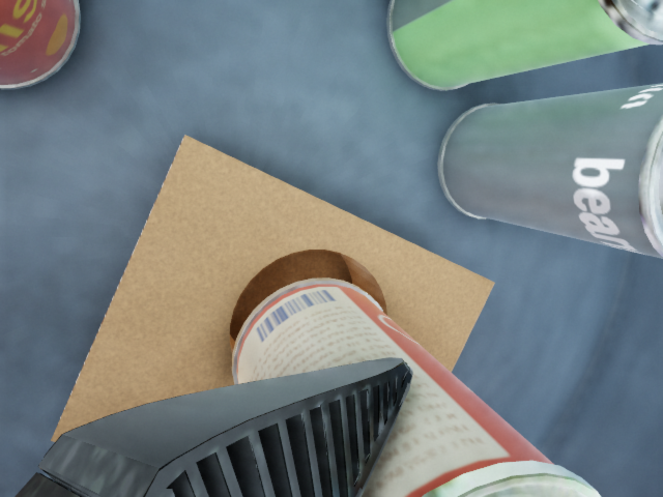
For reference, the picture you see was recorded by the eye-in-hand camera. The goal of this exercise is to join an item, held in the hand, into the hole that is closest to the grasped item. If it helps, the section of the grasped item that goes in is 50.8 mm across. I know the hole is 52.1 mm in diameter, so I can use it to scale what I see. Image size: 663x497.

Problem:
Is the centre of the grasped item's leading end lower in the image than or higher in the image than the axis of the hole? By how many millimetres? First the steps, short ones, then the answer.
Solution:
Leading end at (314, 355), hole at (312, 329)
Gap along the axis ≈ 5.8 mm
Pushed straight in, it lands at (309, 347)
Its miss has a component of 18.4 px down in the image
Scale that way ≈ 2.92 px/mm
Offset = 18.4 / 2.92 = 6.3 mm
Answer: Lower, 6.3 mm
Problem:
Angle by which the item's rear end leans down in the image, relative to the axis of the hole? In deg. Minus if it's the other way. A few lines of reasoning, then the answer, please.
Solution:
Leading end at (314, 355)
50 mm back along its center line: (379, 459)
If it were straight, that would be at (376, 449)
The difference has a component of 11.4 px down in the image
At about 4.13 px/mm, that's 11.4 / 4.13 = 2.8 mm
Its rear end leans asin(2.8 / 50) = 3° that way, so its leading end points up in the image
Answer: 3
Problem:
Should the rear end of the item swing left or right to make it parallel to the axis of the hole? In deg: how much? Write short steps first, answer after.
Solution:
Leading end at (314, 355)
50 mm back along its center line: (379, 459)
If it were straight, that would be at (376, 449)
The difference has a component of 4.1 px right
At about 4.38 px/mm, that's 4.1 / 4.38 = 0.9 mm
Its rear end leans asin(0.9 / 50) = 1° that way, so its leading end points left
Answer: Left, 1°
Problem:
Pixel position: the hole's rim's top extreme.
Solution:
(311, 249)
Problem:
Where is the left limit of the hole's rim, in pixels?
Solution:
(229, 338)
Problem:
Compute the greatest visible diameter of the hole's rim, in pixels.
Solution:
164 px
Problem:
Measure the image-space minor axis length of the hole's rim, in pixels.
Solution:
147 px
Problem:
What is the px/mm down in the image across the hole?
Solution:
2.9
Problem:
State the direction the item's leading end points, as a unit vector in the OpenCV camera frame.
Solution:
[-0.32, -0.25, 0.92]
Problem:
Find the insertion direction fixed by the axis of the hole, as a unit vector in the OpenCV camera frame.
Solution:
[-0.30, -0.20, 0.93]
